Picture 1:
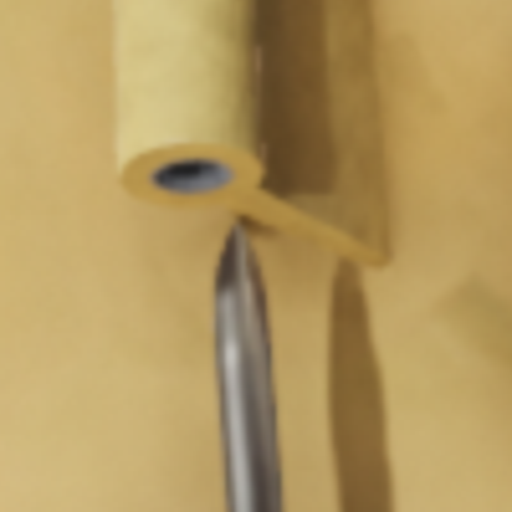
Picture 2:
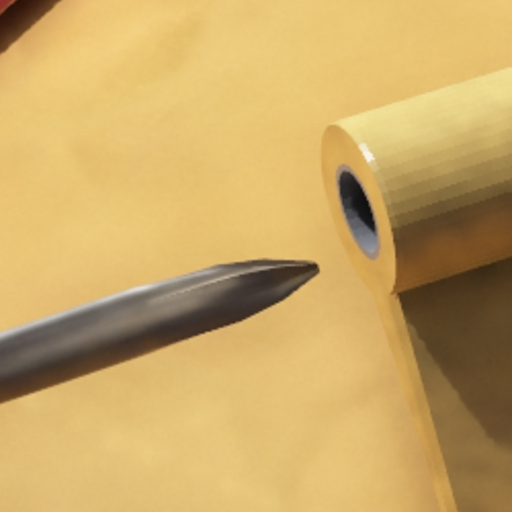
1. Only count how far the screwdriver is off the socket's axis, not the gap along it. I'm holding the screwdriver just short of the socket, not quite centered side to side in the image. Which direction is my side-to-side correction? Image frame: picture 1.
Leftward.

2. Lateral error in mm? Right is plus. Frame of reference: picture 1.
4.7 mm
